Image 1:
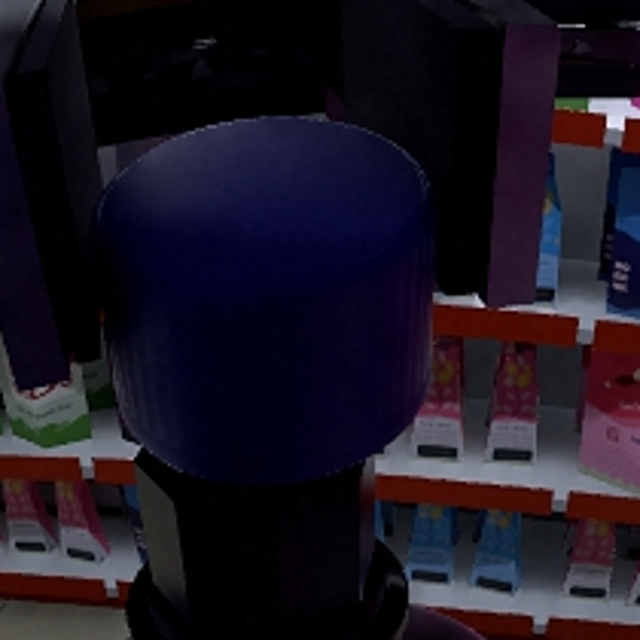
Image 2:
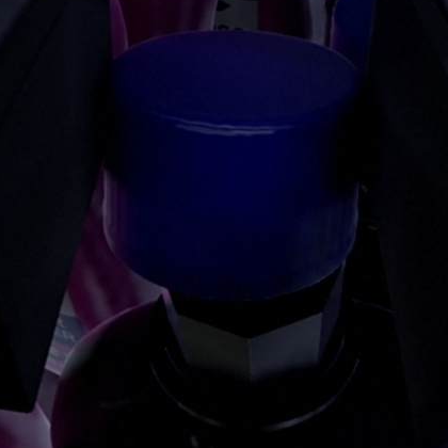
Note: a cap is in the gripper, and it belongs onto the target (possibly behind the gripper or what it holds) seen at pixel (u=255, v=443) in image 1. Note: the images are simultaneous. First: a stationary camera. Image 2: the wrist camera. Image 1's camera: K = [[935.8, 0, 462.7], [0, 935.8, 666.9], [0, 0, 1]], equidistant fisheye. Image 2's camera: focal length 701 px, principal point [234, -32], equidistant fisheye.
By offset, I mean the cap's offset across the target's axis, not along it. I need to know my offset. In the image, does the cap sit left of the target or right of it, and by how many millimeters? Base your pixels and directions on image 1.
Right of it, 2.0 mm
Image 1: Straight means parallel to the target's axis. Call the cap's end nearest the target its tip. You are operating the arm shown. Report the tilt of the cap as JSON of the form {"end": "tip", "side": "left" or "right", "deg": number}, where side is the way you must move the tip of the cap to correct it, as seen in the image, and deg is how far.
{"end": "tip", "side": "left", "deg": 2}
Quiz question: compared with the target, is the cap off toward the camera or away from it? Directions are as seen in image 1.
Away from it
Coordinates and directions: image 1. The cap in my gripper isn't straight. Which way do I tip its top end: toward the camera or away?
Away from the camera.
